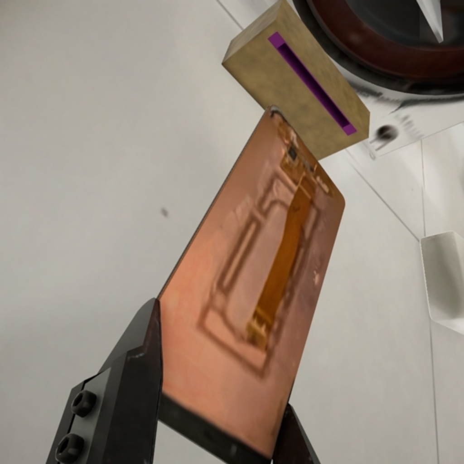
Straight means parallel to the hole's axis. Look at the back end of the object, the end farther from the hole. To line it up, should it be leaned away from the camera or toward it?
Away

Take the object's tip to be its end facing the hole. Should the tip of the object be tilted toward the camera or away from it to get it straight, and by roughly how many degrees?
Toward the camera, 5°

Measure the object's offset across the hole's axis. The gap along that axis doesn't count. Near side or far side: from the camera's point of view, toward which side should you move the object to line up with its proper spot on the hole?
Far side

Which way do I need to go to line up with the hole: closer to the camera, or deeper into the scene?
Deeper into the scene.

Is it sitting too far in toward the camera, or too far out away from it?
Too far in toward the camera

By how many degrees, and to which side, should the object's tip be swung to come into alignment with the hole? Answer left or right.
8 degrees, left

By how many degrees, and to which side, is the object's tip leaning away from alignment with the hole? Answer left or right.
8 degrees, right

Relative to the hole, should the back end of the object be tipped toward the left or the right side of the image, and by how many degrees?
Toward the right side, 8 degrees

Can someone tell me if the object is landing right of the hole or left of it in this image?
It's landing right of it.

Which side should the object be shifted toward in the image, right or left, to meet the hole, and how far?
Left, 3.9 mm
